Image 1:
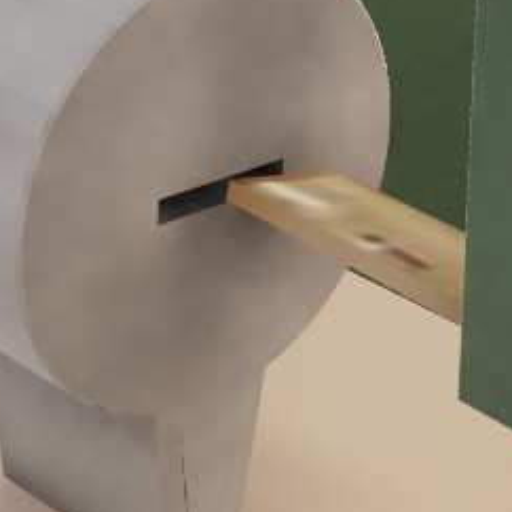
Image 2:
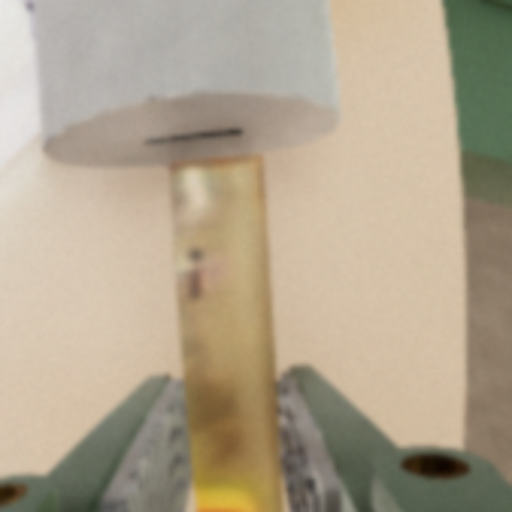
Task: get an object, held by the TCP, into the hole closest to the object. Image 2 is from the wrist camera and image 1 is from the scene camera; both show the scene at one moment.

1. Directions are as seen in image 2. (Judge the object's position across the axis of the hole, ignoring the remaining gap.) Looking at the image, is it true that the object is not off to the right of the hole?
No
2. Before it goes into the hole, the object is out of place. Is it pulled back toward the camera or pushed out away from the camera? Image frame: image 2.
Pulled back
